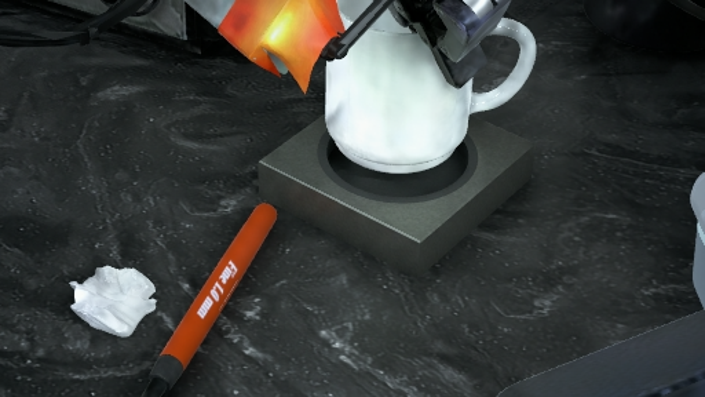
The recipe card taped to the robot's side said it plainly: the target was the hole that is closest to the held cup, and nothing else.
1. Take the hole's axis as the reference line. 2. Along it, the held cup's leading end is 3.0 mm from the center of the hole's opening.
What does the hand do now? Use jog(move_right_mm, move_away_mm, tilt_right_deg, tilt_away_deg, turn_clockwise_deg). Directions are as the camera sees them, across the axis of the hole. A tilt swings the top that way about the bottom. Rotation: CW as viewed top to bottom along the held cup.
jog(1.7, -9.6, 0, 0, 0)
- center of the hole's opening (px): (397, 153)
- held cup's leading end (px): (395, 138)
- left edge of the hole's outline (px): (326, 149)
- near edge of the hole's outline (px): (395, 197)
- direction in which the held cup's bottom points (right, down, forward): [-0.03, 0.79, 0.62]
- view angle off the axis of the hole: 53°
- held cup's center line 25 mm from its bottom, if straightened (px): (397, 100)
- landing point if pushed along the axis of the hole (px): (395, 142)
